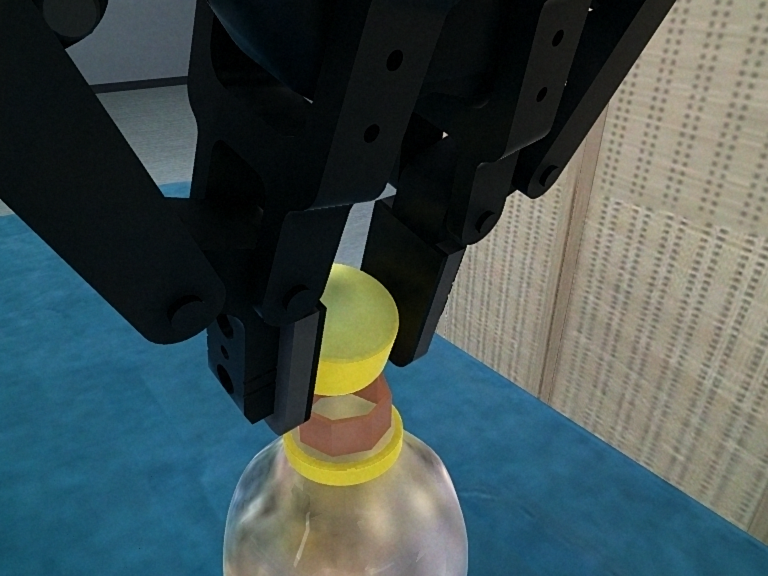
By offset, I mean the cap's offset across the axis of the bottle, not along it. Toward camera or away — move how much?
3.6 mm toward the camera.
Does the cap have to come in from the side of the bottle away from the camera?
Yes
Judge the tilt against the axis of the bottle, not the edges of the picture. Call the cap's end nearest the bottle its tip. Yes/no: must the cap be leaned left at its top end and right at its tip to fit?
yes
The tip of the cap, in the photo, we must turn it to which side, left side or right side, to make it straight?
right
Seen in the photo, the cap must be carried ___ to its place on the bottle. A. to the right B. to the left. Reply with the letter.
A
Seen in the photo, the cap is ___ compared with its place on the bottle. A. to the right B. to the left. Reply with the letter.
B
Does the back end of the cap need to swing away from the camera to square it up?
Yes
